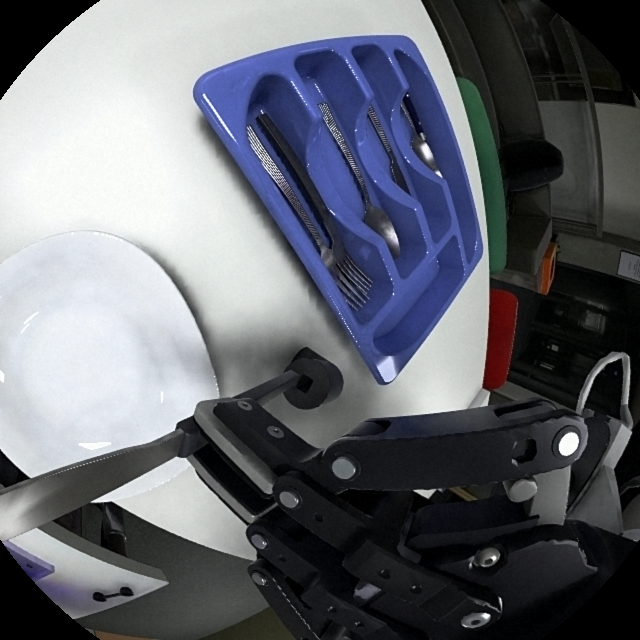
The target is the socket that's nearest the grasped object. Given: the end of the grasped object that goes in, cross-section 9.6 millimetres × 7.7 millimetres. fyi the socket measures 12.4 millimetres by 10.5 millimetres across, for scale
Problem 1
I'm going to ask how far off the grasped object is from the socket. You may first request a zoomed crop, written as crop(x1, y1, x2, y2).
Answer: crop(240, 320, 340, 420)
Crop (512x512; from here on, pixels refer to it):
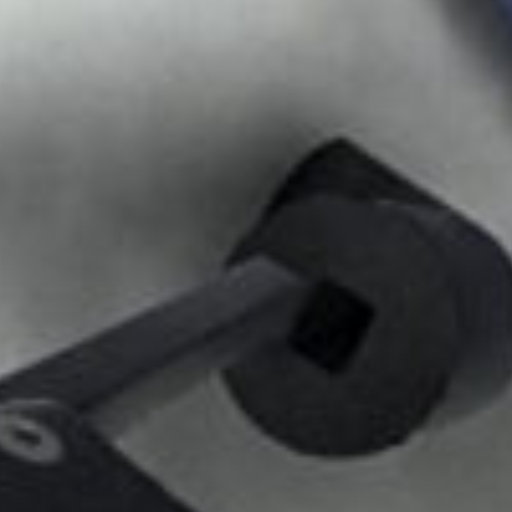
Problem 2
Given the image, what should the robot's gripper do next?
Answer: Tilt the grasped object's rear end 11.2° up in the image and 3.4° away from the camera, pivoting on its leading end. Move the grasped object 5.1 mm down in the image and 1.5 mm towards the camera. Then push it straight in.
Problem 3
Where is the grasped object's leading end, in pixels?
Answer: (269, 293)
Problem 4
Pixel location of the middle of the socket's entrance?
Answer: (331, 327)
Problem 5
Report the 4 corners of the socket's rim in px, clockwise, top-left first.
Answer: (321, 273), (380, 308), (340, 381), (283, 344)
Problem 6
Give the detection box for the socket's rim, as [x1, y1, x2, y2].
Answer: [283, 273, 380, 381]
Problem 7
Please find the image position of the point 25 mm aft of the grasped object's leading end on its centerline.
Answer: (201, 334)
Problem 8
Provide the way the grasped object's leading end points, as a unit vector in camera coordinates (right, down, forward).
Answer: [0.23, 0.01, 0.97]
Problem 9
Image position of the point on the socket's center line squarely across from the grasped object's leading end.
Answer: (281, 331)
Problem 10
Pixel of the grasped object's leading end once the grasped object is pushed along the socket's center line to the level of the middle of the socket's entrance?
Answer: (320, 293)
